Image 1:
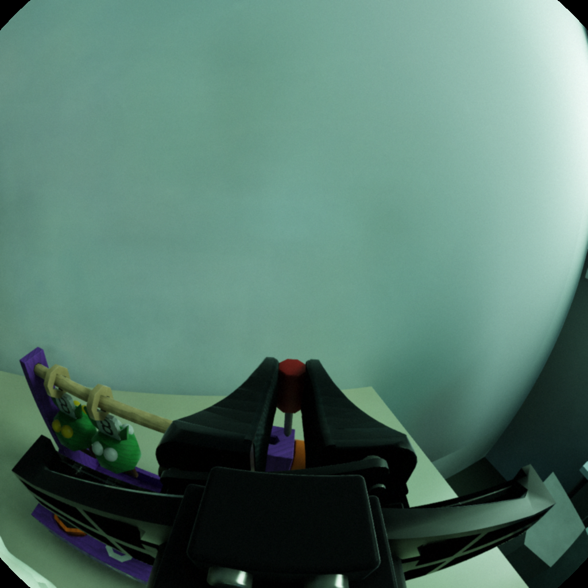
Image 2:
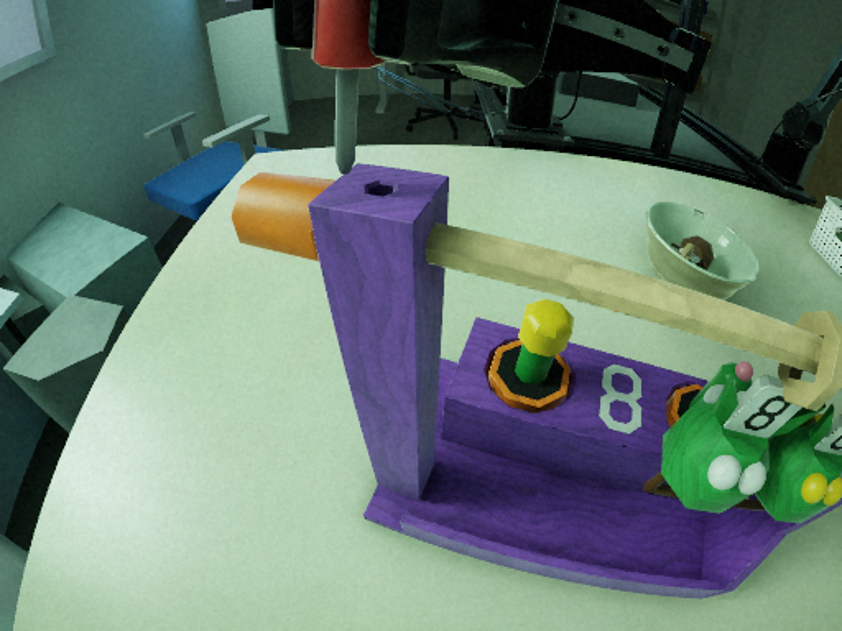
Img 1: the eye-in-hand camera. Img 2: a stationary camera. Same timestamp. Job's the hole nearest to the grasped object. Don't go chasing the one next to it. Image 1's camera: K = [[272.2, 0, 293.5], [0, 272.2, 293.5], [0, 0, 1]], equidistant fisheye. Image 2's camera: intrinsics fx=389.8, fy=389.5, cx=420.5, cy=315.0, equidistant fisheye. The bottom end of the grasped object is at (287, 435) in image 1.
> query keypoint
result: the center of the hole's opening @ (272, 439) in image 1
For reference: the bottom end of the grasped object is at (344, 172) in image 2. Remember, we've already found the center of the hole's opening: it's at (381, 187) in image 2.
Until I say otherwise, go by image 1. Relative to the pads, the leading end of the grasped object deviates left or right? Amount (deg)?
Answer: 0°
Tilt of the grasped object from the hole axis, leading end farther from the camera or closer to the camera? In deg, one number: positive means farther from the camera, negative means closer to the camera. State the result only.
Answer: +2
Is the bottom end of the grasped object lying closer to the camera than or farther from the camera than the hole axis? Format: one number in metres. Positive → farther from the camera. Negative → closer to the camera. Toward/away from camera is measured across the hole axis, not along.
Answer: +0.003
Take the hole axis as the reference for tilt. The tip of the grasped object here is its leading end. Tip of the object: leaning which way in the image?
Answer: Right
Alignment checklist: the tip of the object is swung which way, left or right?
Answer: right
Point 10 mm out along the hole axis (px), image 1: (274, 428)
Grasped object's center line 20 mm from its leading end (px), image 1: (289, 410)
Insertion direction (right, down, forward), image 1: [-0.18, 0.93, 0.33]
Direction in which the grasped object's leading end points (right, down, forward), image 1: [-0.06, 0.93, 0.36]
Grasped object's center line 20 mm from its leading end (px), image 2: (347, 83)
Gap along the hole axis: 0.004 m
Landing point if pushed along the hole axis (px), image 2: (346, 187)
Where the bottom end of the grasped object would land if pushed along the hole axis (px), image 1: (286, 439)
